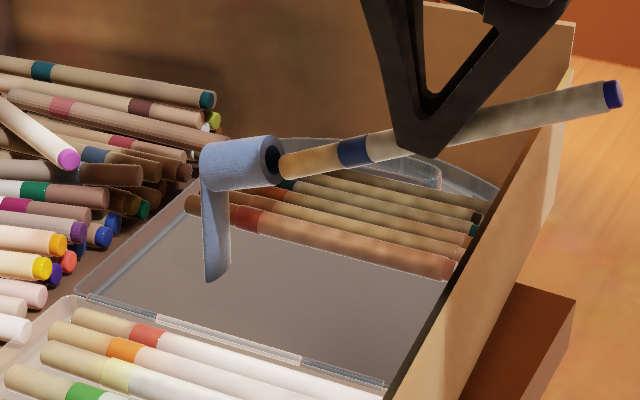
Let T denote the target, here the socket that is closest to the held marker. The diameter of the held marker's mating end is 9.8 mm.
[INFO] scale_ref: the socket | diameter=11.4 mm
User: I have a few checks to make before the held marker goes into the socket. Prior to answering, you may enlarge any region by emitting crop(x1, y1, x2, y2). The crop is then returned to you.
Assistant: crop(240, 100, 370, 230)
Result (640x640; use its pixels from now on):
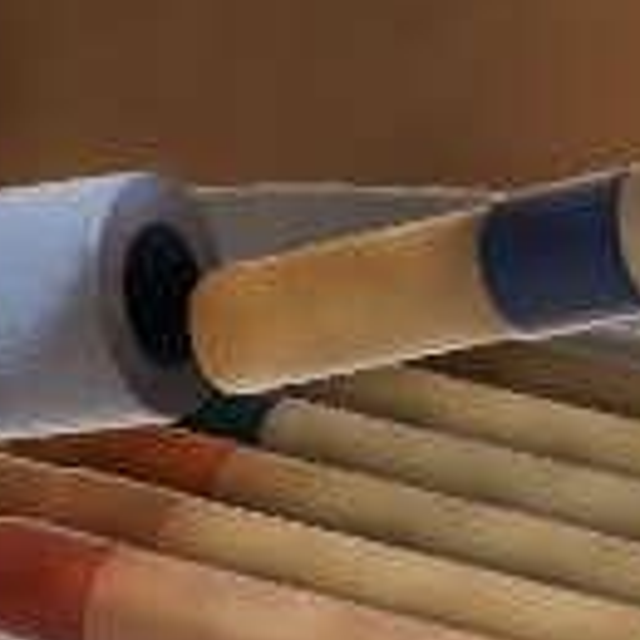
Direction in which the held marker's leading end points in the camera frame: [-0.85, 0.17, 0.50]
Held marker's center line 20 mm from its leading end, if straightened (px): (446, 306)
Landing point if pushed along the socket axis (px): (171, 339)
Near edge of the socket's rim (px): (123, 299)
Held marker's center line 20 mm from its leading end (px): (441, 284)
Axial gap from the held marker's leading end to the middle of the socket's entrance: 4 mm
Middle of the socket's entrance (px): (164, 295)
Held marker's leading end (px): (219, 334)
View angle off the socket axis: 58°
